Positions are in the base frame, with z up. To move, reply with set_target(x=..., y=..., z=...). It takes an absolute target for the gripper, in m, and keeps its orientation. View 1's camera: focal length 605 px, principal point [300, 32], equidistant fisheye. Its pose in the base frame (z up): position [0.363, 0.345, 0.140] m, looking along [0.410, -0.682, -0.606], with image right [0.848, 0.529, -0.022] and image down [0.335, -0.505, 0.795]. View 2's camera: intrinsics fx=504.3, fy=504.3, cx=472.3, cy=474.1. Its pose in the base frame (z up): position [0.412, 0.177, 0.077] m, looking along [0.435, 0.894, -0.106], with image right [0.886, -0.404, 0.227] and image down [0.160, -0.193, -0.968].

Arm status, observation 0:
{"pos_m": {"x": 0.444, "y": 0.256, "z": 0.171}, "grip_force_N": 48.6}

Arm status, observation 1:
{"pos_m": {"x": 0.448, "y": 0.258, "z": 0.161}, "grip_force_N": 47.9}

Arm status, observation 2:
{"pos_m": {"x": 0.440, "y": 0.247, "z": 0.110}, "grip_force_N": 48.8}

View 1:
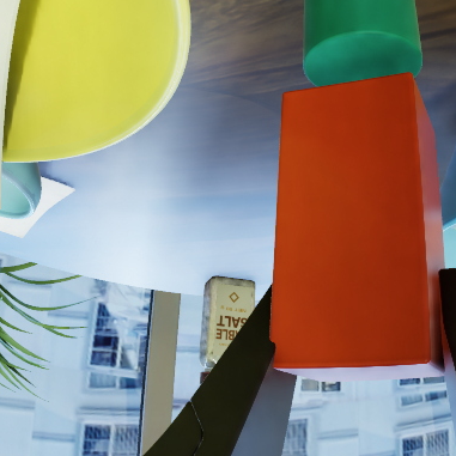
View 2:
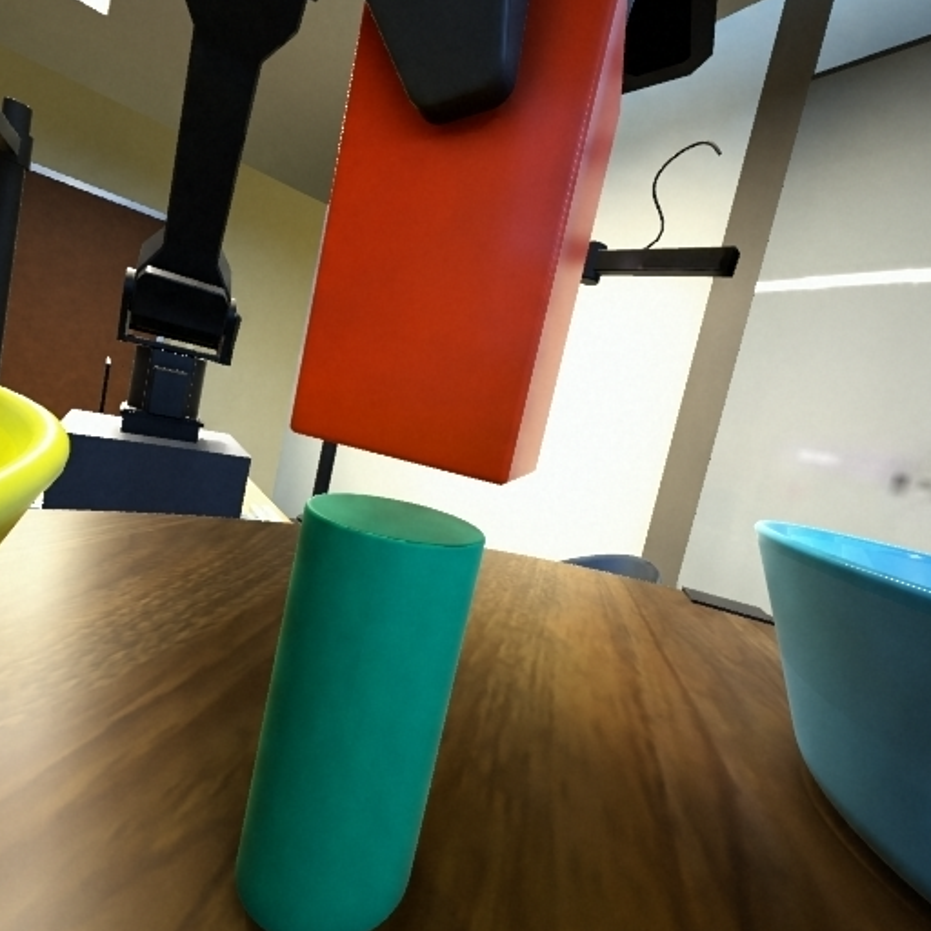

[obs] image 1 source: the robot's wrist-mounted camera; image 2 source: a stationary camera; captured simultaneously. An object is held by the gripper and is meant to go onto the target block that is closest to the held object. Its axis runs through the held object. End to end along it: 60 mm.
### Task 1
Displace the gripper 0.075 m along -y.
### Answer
set_target(x=0.440, y=0.172, z=0.110)
